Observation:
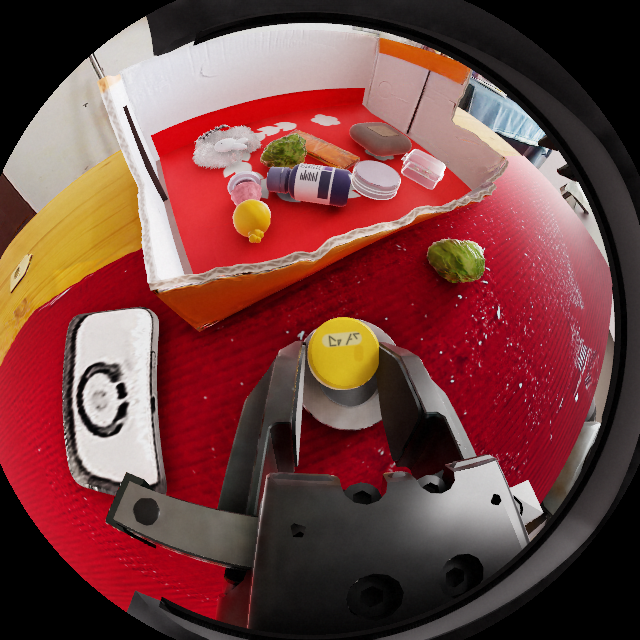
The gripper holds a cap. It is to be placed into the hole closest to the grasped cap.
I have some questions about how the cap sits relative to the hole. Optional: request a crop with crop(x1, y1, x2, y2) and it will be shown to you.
crop(260, 270, 430, 440)
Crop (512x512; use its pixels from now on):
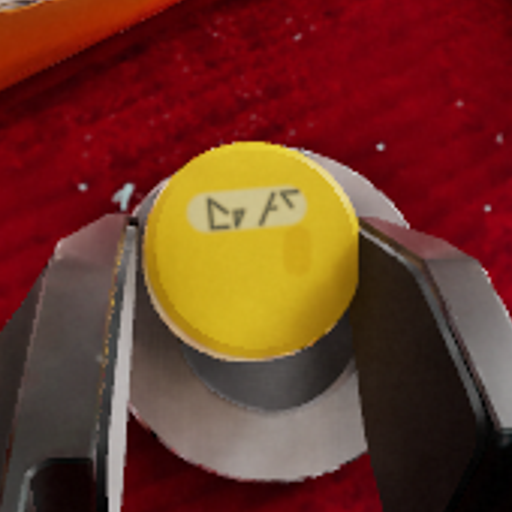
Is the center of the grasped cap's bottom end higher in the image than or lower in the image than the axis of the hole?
Higher
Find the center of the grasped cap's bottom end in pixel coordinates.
(246, 258)
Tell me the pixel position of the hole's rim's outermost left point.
(172, 308)
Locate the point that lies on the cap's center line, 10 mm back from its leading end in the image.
(254, 249)
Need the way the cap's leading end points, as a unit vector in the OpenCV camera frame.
[-0.03, 0.28, 0.96]
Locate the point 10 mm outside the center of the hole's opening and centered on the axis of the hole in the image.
(291, 299)
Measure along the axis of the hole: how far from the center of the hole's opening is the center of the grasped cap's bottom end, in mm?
Hard to tell when looking along the axis: roughly 0 to 13 mm. A look from the side would settle it.
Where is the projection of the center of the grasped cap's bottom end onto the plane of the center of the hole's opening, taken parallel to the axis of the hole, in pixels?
(242, 262)
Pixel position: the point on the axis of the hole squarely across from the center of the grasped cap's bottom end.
(280, 306)
